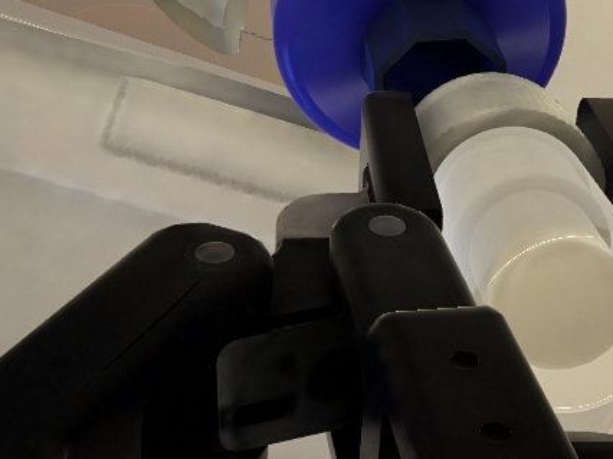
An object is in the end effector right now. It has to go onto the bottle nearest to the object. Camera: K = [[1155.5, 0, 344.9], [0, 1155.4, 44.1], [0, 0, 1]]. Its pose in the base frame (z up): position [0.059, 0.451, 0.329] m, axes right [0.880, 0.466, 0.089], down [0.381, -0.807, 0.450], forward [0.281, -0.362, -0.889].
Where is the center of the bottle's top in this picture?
[440, 91]
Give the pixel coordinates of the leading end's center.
[486, 162]
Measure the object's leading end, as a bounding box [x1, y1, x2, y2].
[393, 72, 578, 249]
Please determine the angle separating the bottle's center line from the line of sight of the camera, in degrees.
31
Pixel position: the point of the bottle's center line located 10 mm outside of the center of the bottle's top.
[451, 124]
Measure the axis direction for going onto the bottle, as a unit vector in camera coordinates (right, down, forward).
[-0.09, -0.45, 0.89]
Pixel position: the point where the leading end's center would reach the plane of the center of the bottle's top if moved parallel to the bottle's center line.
[470, 118]
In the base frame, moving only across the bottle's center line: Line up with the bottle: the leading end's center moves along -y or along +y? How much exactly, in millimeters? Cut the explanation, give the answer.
2 mm +y
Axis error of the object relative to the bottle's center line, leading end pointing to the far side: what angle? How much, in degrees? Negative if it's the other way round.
13
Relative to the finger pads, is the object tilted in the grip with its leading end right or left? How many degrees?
0 deg
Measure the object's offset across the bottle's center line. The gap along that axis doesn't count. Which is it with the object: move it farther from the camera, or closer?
Move it closer to the camera, 6 mm.
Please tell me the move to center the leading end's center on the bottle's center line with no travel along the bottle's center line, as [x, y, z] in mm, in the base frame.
[-6.8, 2.2, 0.0]
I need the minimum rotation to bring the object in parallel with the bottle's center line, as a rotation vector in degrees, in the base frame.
[11, 8, 0]
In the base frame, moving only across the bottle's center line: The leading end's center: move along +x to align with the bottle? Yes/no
no
